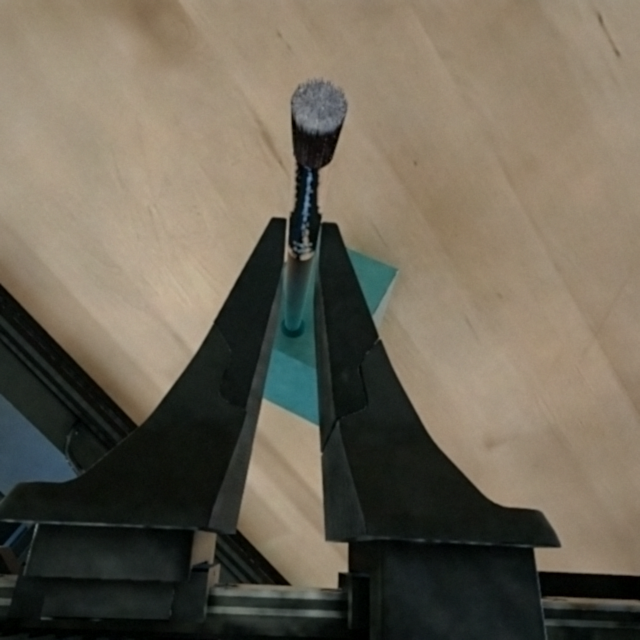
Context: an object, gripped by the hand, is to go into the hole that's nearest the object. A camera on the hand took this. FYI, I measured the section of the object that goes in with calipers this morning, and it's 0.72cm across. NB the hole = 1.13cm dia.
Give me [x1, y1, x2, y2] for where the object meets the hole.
[240, 260, 340, 360]
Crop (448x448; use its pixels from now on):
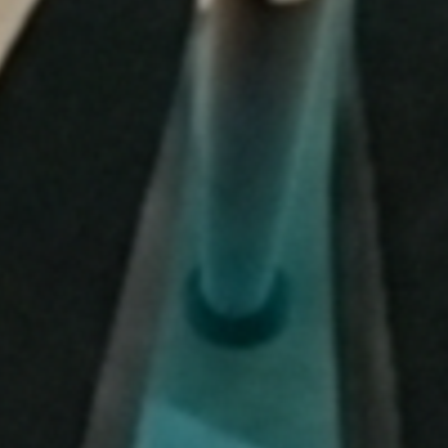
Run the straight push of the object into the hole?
Not yet. Tilt the object's rear end 21° away from the camera, pivoting on its leading end. Then push it straight in.
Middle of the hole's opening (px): x=238, y=300
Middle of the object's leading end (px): x=235, y=287
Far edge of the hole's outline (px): x=241, y=253
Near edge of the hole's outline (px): x=234, y=349
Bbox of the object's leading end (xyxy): [201, 255, 268, 319]
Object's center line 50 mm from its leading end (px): x=255, y=119
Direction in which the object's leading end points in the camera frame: [-0.09, 0.25, 0.96]
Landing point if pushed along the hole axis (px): x=234, y=303
